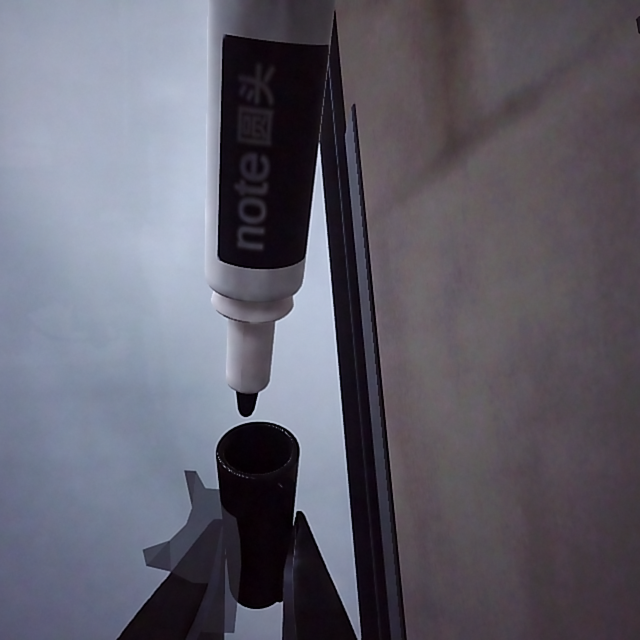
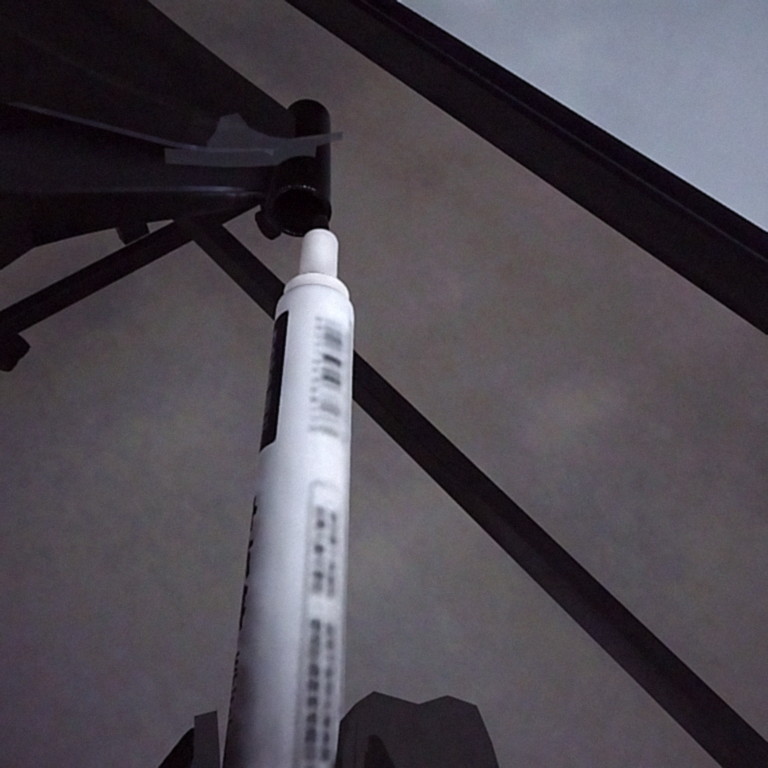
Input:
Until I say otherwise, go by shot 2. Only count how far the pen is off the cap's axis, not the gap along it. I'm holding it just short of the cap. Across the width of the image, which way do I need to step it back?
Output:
To the left.
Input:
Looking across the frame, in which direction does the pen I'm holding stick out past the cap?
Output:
To the right.
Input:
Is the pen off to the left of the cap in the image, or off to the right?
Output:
It's off to the right.
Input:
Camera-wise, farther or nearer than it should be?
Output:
Nearer
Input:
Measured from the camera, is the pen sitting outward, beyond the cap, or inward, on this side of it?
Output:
Inward
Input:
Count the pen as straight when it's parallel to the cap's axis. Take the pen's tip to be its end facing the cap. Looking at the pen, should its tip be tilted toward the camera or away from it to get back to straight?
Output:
away
